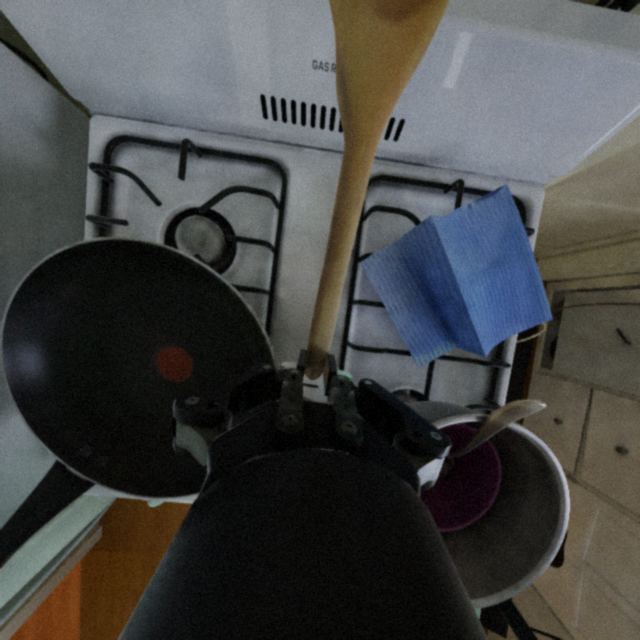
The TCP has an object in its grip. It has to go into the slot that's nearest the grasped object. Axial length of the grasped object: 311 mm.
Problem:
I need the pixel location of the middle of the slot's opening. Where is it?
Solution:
[308, 385]
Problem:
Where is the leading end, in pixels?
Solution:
[312, 378]
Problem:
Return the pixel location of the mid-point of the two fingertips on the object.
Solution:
[315, 360]
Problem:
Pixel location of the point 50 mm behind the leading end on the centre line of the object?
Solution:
[320, 333]
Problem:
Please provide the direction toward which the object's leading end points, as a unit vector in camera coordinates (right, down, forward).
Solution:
[-0.17, 0.90, 0.41]
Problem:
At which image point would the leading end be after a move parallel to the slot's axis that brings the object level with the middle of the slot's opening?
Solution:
[310, 386]
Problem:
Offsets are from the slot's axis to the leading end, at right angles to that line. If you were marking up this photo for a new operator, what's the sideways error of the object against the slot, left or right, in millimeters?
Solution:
Right, 2.5 mm
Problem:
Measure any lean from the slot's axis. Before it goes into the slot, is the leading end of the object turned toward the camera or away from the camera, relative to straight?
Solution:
away
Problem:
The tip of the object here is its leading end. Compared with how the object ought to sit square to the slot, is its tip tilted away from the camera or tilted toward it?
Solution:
Away from the camera
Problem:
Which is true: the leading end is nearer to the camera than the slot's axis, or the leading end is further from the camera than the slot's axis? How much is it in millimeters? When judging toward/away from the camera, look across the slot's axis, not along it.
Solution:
Unclear from this view: probably between 8.0 mm nearer and 3.0 mm further. A closer look or another angle would help.
